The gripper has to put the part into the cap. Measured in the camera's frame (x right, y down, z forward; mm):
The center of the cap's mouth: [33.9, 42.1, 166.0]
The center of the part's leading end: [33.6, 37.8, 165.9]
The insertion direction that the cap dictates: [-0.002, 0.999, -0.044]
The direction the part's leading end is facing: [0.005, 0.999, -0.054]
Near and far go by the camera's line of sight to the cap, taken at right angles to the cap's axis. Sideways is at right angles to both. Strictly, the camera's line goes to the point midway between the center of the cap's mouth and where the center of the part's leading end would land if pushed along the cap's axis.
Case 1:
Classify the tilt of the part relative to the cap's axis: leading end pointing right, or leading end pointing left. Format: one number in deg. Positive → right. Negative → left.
0
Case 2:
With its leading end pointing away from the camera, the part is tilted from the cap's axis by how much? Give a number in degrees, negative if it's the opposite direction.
0
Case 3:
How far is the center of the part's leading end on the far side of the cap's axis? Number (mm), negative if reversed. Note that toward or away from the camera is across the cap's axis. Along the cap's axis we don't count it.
-0.4
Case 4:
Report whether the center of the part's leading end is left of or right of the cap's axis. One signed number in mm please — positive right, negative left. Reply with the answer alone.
-0.3
